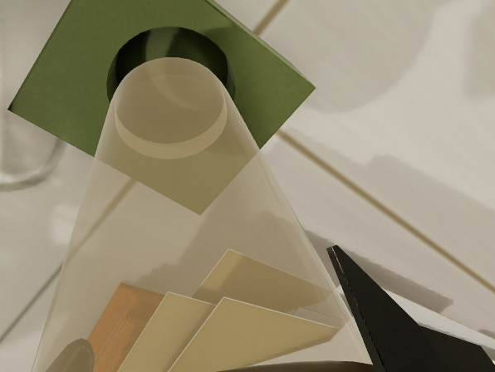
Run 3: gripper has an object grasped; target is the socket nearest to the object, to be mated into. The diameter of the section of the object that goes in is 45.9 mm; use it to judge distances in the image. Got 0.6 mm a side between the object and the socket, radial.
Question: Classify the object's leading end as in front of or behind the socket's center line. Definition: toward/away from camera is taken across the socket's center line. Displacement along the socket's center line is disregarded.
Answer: behind
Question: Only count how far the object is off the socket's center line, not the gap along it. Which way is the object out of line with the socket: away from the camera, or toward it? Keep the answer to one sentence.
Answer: It is out of line away from the camera.
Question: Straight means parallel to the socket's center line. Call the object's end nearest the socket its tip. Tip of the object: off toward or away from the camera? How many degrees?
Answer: Toward, 15.8°
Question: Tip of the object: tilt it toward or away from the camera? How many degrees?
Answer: Away, 15.8°
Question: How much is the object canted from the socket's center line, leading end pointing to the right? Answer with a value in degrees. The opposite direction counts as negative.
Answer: -5.2
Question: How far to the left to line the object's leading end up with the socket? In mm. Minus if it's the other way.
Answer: -0.4
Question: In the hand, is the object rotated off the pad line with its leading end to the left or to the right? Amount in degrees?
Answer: right, 0.8 degrees
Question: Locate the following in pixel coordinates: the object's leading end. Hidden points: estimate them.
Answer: (170, 104)
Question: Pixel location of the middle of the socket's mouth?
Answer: (172, 91)
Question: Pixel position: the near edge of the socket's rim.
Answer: (174, 26)
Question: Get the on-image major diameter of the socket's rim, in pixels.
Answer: 129 px
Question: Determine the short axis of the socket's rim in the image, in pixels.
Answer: 120 px
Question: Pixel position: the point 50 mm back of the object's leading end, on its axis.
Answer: (184, 223)
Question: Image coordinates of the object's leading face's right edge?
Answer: (224, 103)
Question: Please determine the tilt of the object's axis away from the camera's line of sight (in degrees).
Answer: 38.4 degrees
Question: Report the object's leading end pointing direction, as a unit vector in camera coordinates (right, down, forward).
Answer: [-0.15, -0.68, 0.72]
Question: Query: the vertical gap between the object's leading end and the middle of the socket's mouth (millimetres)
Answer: 5.7 mm
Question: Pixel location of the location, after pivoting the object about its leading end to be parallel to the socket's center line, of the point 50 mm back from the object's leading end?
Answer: (168, 184)
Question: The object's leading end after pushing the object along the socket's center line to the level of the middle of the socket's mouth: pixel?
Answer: (170, 98)
